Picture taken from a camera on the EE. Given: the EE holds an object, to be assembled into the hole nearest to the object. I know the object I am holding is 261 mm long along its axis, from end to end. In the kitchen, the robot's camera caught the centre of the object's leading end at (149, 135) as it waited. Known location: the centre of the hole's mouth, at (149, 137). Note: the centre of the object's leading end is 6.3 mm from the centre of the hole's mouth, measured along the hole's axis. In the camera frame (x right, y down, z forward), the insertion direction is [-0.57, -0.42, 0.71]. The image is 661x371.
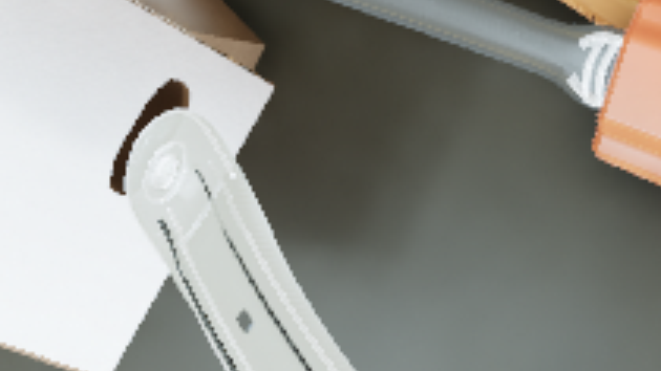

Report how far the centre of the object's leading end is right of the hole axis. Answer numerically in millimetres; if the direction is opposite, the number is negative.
-2.2
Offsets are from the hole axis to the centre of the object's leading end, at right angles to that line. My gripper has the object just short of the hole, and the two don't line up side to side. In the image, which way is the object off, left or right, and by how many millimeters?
Left, 2.2 mm
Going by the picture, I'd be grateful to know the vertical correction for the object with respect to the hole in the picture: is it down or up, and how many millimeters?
Down, 2.9 mm
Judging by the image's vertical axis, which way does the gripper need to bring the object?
Down
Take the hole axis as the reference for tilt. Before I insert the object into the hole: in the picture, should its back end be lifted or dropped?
Lifted
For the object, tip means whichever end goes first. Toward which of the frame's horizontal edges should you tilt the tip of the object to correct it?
Toward the bottom edge
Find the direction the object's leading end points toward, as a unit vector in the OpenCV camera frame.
[-0.48, -0.59, 0.65]
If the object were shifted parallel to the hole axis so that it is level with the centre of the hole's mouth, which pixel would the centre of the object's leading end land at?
(136, 126)
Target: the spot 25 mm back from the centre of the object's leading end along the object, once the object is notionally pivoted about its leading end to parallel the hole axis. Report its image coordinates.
(202, 177)
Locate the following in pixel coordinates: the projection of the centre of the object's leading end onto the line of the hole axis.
(161, 147)
